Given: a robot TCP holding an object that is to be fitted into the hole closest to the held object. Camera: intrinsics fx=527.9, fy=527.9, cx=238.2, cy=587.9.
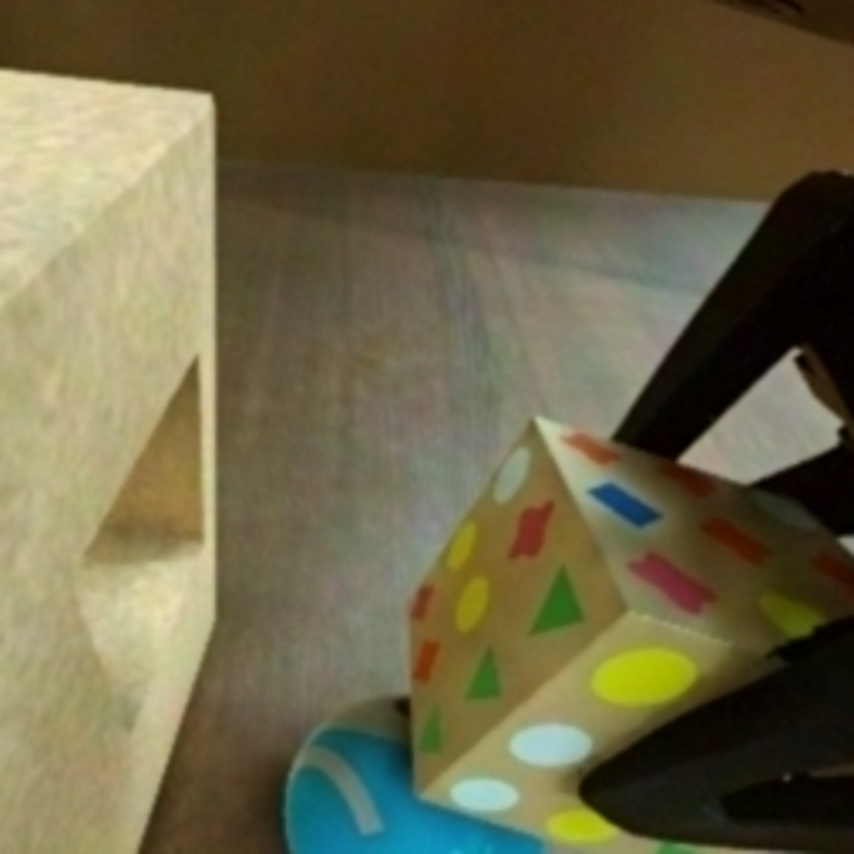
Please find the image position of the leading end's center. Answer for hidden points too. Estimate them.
(471, 603)
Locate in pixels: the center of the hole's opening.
(162, 555)
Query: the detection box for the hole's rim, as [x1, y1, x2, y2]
[70, 347, 204, 738]
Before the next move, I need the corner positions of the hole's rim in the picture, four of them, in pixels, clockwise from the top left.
(199, 347), (204, 544), (129, 738), (70, 579)
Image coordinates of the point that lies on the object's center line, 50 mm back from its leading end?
(715, 682)
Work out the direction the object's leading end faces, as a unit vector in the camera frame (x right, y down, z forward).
[-0.95, -0.30, -0.01]
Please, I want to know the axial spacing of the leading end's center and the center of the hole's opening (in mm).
61 mm
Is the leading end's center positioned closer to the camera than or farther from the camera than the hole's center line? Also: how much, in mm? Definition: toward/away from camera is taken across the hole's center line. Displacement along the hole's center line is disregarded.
Can't tell exactly from this view: somewhere between 0 mm and 11 mm farther. I'd look again from closer, or from another side.
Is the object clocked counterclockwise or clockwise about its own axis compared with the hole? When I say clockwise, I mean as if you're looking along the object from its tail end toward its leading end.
Clockwise
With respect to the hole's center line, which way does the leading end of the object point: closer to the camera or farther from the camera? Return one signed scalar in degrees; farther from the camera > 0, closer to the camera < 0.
-7
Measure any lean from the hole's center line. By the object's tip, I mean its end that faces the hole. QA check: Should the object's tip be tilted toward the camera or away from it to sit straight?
The tip should be tilted 7° away from the camera.
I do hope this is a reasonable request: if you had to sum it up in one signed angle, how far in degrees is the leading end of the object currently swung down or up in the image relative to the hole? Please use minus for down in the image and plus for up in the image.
+5°
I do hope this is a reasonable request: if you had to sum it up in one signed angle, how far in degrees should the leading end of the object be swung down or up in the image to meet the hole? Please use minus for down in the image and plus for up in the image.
-5°
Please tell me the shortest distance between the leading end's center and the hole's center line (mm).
5 mm
